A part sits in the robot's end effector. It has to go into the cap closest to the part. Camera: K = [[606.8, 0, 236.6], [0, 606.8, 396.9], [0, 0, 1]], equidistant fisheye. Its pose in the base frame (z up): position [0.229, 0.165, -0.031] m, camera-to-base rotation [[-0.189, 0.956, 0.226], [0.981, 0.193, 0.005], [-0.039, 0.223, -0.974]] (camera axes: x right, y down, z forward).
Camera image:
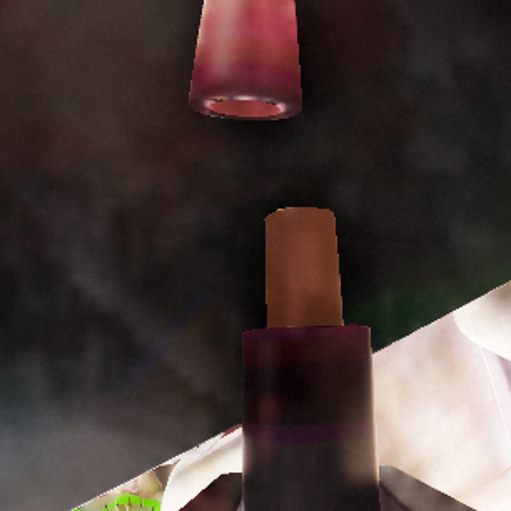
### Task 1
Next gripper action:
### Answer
Swing the part's back end 6 deg left and 9 deg farther from the camera, pivoting on its leading end. Move the part 0.99 cm left and 0.11 cm farther from the camera. Then guide it straight in.
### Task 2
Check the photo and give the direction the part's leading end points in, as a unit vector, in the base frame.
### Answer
[-0.96, -0.24, -0.15]
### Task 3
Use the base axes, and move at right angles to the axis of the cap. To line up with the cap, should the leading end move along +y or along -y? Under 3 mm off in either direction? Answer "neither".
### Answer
-y
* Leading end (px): (299, 213)
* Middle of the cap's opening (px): (245, 108)
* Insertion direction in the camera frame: [0.05, -0.97, -0.22]
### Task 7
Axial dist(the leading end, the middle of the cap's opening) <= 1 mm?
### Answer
No
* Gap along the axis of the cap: 1.80 cm
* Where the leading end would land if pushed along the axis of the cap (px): (303, 109)
